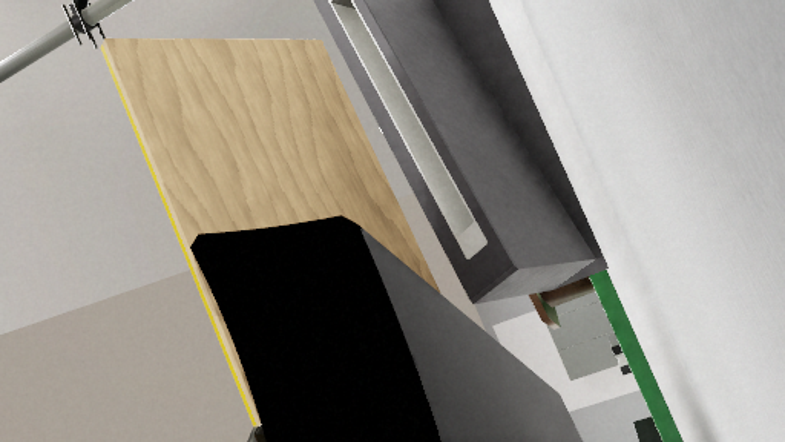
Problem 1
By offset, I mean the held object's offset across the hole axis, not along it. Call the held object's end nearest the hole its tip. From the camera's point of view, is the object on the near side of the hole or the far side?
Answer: The near side.
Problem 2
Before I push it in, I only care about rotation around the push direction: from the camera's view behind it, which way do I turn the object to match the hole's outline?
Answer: Counterclockwise
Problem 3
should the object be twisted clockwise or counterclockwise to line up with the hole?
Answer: counterclockwise
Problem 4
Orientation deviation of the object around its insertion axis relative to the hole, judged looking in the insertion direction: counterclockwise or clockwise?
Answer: clockwise
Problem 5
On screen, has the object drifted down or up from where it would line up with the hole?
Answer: Down
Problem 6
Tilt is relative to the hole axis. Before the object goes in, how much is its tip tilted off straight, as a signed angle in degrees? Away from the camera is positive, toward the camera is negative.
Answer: +4°
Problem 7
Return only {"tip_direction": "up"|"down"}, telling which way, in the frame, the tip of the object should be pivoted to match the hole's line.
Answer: {"tip_direction": "down"}
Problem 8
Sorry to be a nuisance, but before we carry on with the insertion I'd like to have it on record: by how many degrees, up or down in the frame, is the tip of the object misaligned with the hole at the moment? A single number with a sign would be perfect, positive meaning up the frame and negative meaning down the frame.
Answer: +10°
